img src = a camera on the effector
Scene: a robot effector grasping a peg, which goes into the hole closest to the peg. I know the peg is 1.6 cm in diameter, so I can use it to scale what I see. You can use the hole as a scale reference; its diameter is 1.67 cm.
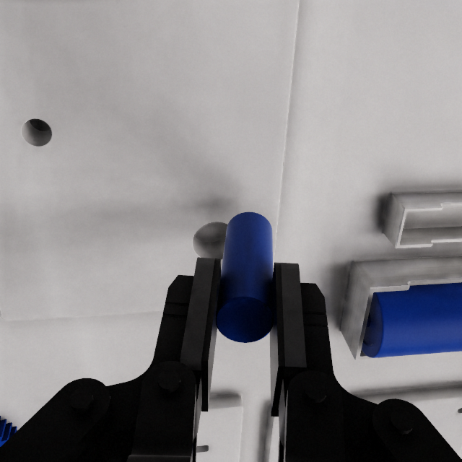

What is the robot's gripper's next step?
Tilt the peg's back end 12° to the right and 4° away from the viewer, pivoting on its leading end. Shift the peg 12.9 mm to the left and 7.4 mm away from the viewer. Then slide it straight in.

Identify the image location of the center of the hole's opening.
x=215, y=241

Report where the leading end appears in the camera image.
x=249, y=231

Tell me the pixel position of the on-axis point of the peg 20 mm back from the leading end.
x=247, y=262

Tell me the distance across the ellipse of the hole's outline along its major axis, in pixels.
45

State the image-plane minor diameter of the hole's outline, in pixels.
38

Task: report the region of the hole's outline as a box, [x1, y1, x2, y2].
[192, 222, 237, 260]

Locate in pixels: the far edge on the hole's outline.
x=221, y=259

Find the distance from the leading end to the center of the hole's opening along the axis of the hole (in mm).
11.9

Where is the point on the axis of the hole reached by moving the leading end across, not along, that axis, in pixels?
x=219, y=259

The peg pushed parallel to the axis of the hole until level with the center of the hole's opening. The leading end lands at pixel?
x=243, y=215
